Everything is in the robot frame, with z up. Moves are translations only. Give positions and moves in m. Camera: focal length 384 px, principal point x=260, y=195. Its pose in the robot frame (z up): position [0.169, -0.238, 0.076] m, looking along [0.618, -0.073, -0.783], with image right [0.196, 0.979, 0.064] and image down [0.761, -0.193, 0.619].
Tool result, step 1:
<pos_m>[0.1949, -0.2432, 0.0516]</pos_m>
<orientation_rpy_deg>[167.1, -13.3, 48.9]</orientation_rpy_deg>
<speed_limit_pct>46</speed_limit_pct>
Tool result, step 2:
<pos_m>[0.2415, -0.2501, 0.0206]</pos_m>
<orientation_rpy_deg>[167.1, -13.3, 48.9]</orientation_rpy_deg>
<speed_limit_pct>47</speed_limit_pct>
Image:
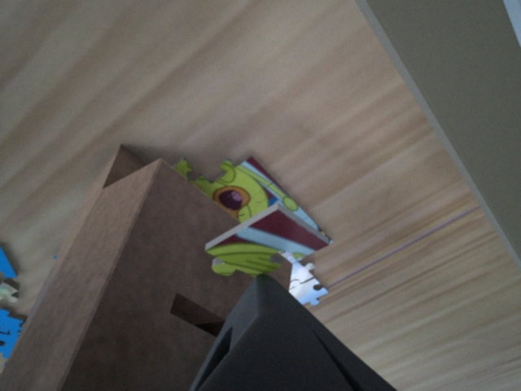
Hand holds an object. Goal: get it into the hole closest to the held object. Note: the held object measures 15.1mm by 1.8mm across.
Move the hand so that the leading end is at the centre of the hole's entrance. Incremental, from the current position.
[0.0166, -0.0089, -0.0003]

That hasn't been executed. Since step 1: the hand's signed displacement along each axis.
[0.0466, -0.0069, -0.0310]

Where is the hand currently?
[0.2415, -0.2501, 0.0206]
